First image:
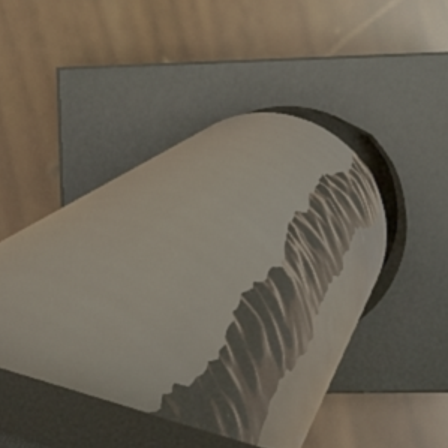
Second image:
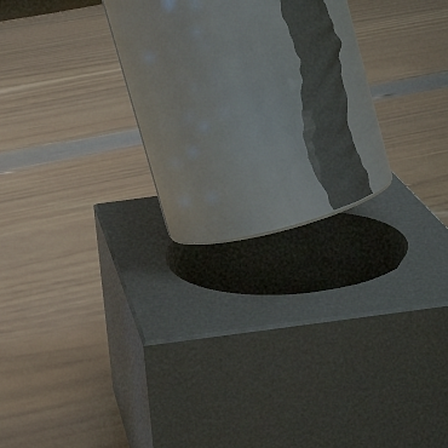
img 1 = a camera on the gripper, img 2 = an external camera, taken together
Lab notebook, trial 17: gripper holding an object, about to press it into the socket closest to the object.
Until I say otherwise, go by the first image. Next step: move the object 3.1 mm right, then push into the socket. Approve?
Not yet. Tilt the object's back end 9 deg right and 10 deg up in the image, pivoting on its leading end. Then make that move, and guide it straight in.
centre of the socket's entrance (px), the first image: [285, 225]
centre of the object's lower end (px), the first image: [267, 229]
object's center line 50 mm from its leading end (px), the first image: [190, 311]
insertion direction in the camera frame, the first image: [0.11, -0.02, 0.99]
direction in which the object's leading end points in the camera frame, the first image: [0.27, -0.19, 0.95]
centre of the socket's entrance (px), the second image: [285, 250]
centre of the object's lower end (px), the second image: [278, 210]
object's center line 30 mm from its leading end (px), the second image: [239, 66]
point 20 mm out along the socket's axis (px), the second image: [278, 154]
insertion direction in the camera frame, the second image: [0.12, 0.93, 0.34]
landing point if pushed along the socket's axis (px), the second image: [280, 245]
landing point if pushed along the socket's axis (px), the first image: [269, 226]
